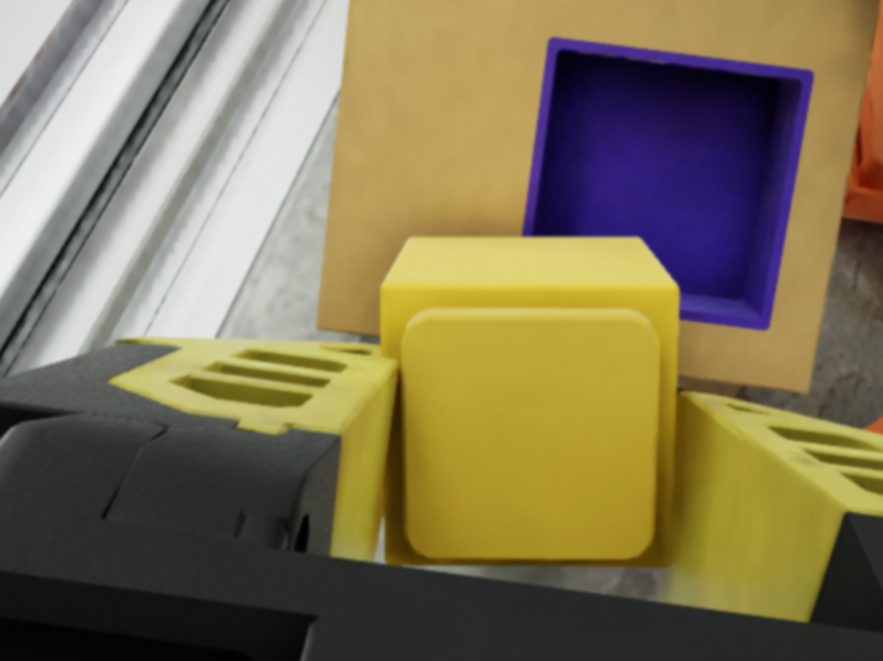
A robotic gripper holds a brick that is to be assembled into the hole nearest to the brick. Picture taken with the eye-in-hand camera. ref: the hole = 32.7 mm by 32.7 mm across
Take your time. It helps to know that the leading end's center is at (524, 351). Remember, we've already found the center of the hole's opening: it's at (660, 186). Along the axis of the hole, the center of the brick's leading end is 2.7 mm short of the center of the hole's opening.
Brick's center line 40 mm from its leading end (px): (528, 433)
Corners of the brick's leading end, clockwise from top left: (406, 236), (642, 237), (637, 463), (409, 462)
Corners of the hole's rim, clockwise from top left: (557, 48), (802, 79), (760, 320), (524, 289)
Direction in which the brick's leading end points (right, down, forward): [0.02, -0.21, 0.98]
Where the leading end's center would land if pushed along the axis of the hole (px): (524, 347)
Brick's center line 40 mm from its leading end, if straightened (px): (521, 432)
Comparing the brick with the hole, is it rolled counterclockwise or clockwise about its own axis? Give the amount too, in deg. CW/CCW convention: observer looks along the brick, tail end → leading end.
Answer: Counterclockwise, 7.3°
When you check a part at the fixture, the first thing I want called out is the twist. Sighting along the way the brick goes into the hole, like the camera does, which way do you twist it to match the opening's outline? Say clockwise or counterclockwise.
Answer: clockwise
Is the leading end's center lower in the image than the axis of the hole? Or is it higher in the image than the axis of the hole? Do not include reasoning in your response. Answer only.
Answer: Lower
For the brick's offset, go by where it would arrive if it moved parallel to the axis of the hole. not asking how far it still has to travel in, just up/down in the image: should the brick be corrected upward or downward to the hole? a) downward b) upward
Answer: b
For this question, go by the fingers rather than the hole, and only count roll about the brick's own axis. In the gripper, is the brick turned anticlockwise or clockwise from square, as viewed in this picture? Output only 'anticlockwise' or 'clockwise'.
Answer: anticlockwise
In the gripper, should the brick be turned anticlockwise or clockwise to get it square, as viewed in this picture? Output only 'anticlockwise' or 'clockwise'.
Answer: clockwise
